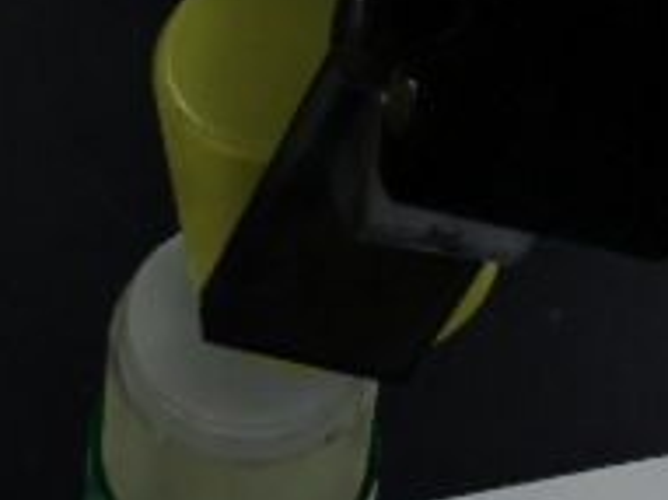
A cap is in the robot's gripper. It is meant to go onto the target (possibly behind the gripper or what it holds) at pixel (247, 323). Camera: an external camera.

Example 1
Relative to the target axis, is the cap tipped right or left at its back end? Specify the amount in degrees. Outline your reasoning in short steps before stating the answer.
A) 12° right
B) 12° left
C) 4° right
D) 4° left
Leading end at (345, 260)
20 mm back along its center line: (320, 114)
If it were straight, that would be at (359, 154)
The difference has a component of 43.1 px left
At about 10.53 px/mm, that's 43.1 / 10.53 = 4.1 mm
Its back end leans asin(4.1 / 20) = 12° that way, so its leading end points right
Final answer: B

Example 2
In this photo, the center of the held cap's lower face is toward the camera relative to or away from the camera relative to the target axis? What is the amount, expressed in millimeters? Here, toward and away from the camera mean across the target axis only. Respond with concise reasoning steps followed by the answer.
Leading end at (345, 260), target at (247, 323)
Gap along the axis ≈ 6.5 mm
Pushed straight on, it lands at (341, 294)
Its miss has a component of 39.7 px away from the camera
Scale that way ≈ 8.81 px/mm
Offset = 39.7 / 8.81 = 4.5 mm
Final answer: away, 4.5 mm

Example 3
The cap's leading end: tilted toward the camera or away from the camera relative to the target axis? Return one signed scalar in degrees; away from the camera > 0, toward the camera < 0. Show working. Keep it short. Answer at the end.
Leading end at (345, 260)
20 mm back along its center line: (320, 114)
If it were straight, that would be at (359, 154)
The difference has a component of 40.4 px away from the camera
At about 8.98 px/mm, that's 40.4 / 8.98 = 4.5 mm
Its back end leans asin(4.5 / 20) = 13° that way, so its leading end points toward the camera
Final answer: -13
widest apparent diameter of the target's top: 254 px
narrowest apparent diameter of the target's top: 219 px
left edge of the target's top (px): (120, 308)
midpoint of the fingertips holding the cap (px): (281, 203)
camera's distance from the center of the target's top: 60.1 cm
